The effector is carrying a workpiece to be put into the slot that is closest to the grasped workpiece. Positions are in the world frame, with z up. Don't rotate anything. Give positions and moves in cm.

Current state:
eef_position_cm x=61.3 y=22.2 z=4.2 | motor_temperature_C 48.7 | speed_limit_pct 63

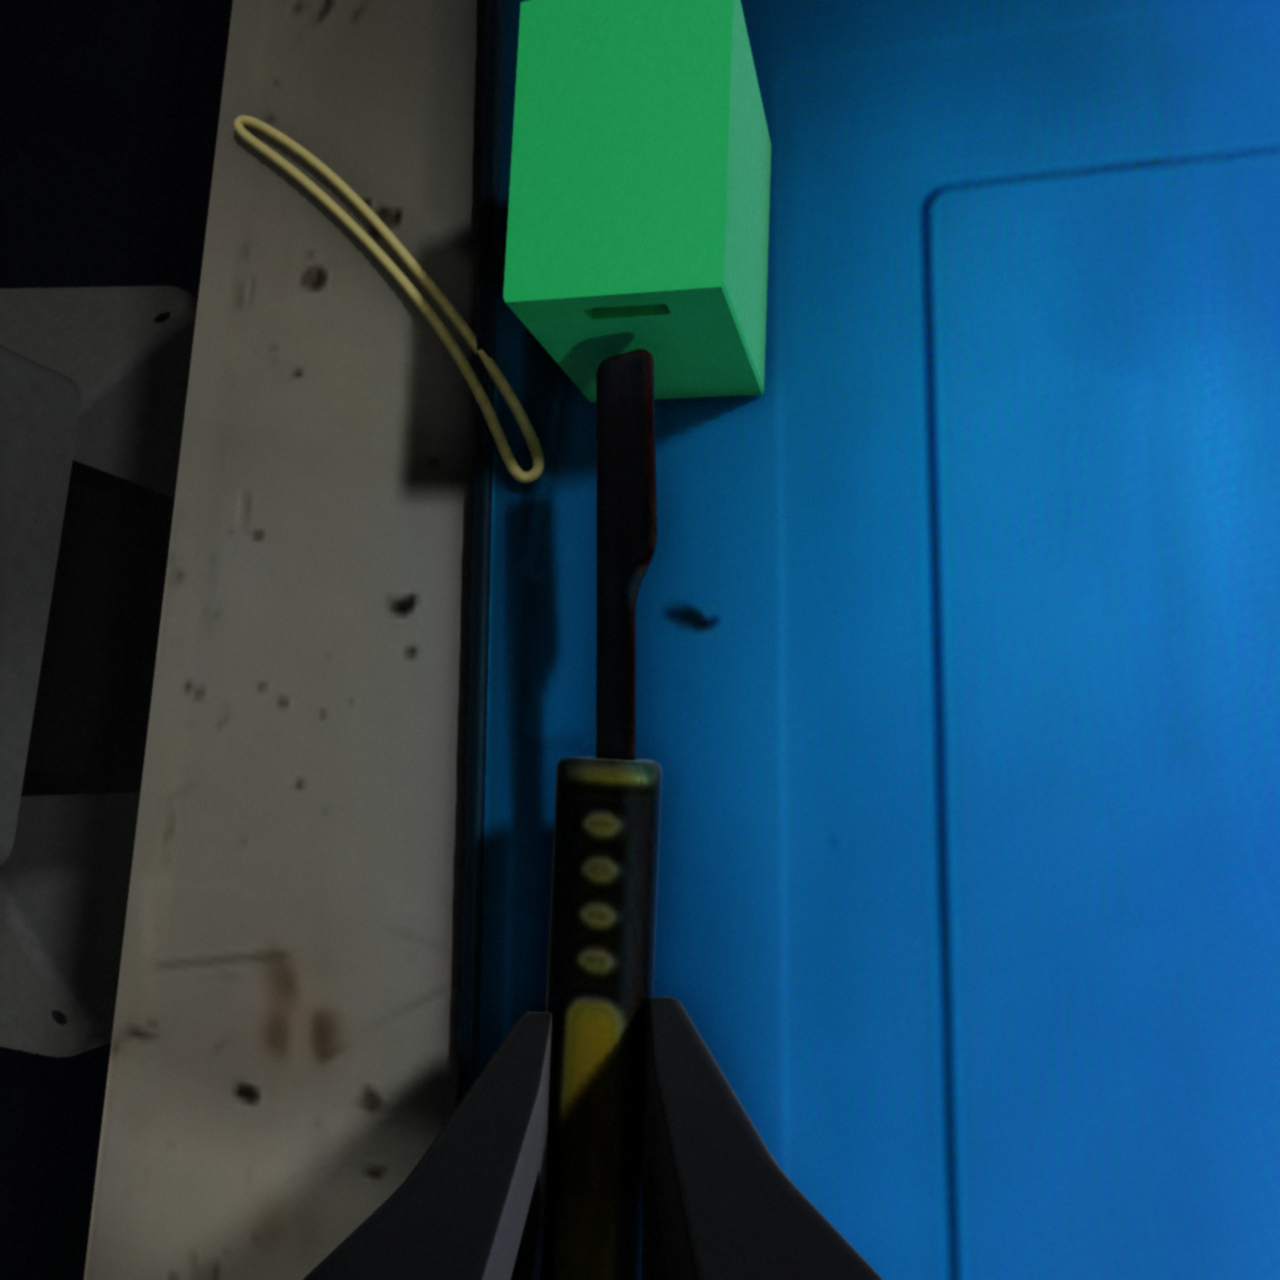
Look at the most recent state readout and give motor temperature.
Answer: 48.7 C
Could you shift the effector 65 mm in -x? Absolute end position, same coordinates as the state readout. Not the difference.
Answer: x=54.8 y=22.2 z=4.2
